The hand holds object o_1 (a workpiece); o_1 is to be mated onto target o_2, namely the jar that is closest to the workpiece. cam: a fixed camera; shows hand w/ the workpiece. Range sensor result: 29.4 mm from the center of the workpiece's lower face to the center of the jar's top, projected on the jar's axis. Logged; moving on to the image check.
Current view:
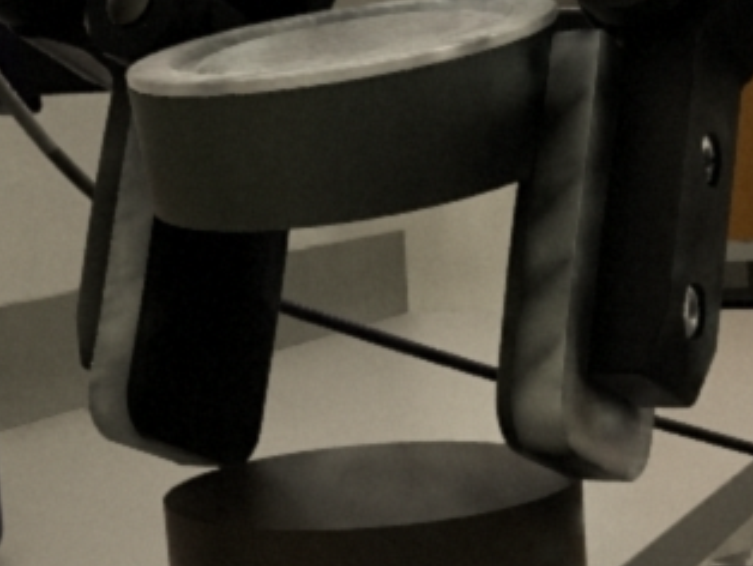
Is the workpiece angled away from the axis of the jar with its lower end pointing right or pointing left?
Right
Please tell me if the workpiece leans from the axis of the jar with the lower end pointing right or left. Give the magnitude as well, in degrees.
Right, 6°
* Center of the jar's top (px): (373, 478)
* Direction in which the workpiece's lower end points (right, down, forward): [0.15, 0.93, 0.34]
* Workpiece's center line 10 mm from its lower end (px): (346, 66)
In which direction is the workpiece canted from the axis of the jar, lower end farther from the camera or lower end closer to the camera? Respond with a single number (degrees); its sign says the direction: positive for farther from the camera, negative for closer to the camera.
10
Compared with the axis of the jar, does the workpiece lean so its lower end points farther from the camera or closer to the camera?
Farther
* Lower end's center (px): (364, 170)
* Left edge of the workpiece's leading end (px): (153, 205)
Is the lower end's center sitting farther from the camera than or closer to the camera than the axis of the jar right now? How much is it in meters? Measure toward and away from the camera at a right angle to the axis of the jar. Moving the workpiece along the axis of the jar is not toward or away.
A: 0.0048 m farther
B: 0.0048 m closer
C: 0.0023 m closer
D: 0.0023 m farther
D
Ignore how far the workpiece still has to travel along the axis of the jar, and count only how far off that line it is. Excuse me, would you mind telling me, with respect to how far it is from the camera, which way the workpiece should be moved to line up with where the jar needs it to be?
Nearer the camera
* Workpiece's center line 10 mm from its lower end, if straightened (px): (358, 63)
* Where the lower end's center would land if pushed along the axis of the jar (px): (383, 473)
